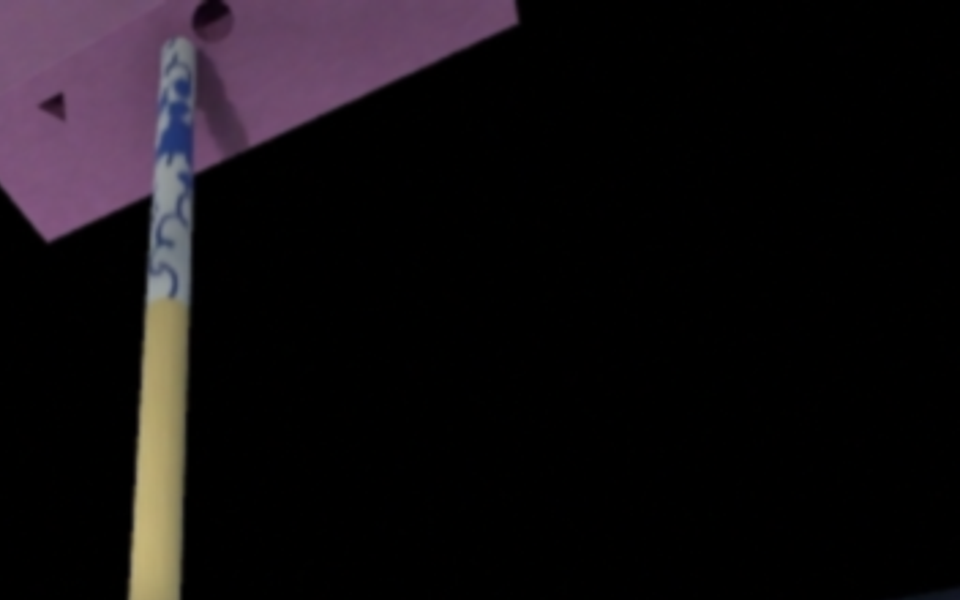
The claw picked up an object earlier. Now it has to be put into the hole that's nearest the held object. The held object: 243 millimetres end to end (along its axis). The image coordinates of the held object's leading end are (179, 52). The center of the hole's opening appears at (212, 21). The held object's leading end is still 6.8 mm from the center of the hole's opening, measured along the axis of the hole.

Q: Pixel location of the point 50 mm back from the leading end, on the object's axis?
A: (172, 212)

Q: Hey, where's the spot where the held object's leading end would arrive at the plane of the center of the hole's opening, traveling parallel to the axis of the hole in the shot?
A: (179, 34)

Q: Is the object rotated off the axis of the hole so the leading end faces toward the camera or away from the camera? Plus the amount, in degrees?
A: Toward, 1.0°

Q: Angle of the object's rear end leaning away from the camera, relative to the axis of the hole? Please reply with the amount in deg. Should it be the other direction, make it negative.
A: +1.0

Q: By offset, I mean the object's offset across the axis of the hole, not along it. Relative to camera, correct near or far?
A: Near

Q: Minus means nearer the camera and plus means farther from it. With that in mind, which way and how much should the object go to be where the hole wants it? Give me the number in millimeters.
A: -2.6 mm

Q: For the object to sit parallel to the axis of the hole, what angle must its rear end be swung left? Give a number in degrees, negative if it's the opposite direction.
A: -1.1

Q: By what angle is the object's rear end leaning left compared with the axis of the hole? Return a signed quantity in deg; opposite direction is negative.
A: +1.1

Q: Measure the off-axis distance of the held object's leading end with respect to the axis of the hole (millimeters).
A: 7.5 mm
